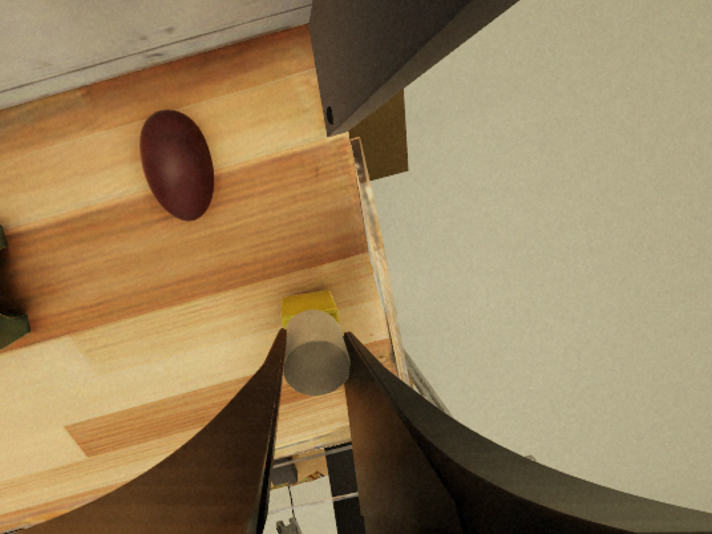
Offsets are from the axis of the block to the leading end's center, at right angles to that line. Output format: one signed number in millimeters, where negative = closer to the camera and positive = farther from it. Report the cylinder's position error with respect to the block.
-3.2
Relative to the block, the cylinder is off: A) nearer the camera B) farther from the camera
A
